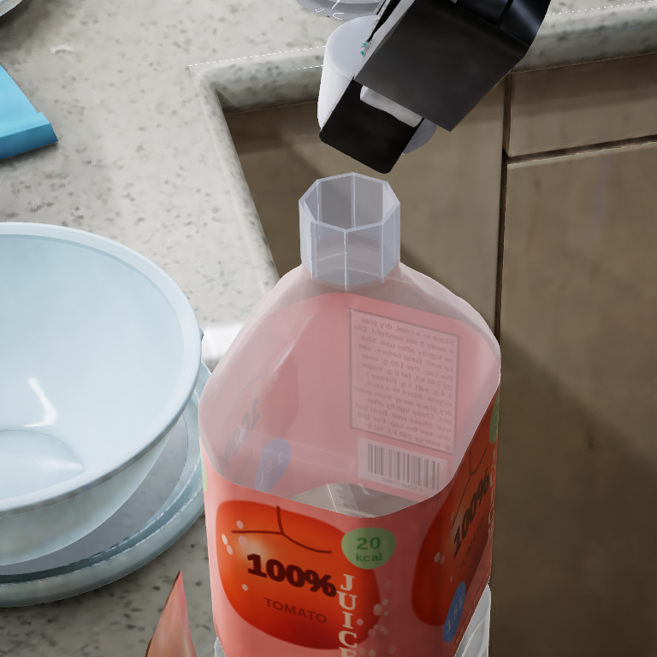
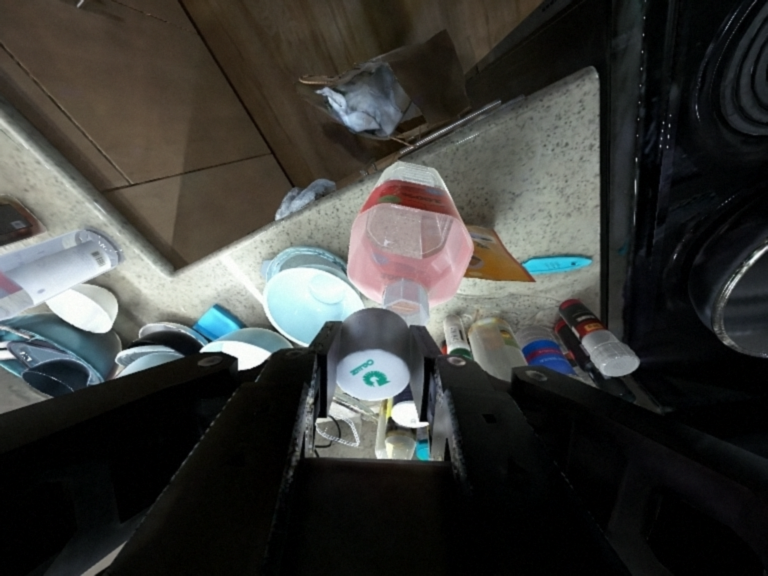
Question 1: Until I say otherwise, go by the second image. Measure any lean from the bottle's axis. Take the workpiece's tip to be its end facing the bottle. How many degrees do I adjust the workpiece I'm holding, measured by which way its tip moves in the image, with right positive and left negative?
5.5°
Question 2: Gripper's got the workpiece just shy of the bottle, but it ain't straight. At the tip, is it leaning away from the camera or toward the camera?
Away
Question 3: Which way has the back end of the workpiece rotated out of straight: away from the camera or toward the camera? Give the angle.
Toward the camera, 4.4°
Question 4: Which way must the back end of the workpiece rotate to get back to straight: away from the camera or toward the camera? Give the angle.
Away from the camera, 4.4°
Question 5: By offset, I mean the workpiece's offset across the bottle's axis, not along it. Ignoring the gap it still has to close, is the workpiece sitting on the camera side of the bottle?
Yes
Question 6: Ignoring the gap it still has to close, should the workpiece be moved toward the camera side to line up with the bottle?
No
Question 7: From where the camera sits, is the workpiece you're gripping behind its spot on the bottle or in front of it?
In front
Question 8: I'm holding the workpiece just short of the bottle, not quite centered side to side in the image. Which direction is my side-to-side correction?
Rightward.
